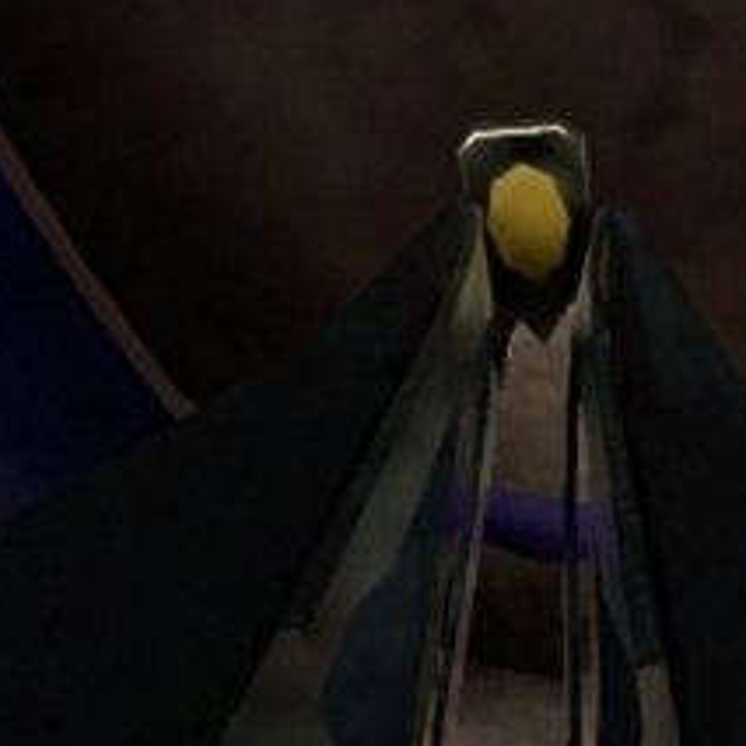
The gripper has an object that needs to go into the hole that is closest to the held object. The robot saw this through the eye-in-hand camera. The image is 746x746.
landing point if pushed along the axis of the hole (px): (508, 482)
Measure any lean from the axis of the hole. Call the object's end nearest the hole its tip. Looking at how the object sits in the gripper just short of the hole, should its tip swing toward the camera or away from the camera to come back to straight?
Its tip should swing 5° away from the camera.
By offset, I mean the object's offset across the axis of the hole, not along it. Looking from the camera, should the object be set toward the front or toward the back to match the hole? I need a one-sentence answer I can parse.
It should be set toward the front.
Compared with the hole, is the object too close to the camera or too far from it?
Too far
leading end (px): (545, 340)
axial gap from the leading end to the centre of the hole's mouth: 24 mm
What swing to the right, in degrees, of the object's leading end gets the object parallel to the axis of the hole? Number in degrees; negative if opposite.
-17
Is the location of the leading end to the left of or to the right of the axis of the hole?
left
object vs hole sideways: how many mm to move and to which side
5 mm, right
